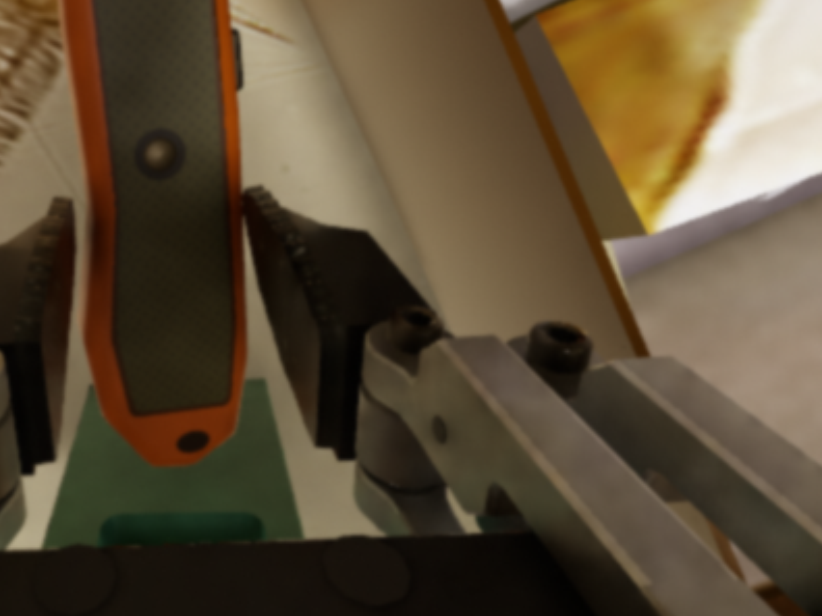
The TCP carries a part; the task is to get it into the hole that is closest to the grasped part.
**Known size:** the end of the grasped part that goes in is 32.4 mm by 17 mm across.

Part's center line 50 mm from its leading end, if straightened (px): [158, 233]
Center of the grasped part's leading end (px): [174, 450]
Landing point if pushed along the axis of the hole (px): [180, 527]
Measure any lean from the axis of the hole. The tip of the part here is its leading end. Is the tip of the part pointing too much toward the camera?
No
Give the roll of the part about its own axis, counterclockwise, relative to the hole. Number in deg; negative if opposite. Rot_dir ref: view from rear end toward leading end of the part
15
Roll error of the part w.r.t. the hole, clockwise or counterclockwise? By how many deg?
Counterclockwise, 15°
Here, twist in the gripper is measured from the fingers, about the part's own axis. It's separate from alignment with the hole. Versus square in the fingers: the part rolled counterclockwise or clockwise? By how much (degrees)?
Counterclockwise, 10°
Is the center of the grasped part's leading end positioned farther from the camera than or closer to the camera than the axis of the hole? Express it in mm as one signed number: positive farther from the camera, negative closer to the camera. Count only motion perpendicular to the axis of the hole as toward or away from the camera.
5.8
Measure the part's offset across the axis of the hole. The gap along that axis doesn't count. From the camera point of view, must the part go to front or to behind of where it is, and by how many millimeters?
To front, 5.8 mm
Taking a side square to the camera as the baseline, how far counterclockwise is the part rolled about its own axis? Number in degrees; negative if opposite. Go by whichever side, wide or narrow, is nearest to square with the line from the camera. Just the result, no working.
11
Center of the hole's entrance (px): [181, 545]
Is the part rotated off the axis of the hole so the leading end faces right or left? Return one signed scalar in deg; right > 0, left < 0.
0
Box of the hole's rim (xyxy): [94, 512, 269, 582]
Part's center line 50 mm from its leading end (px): [157, 240]
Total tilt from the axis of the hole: 6°
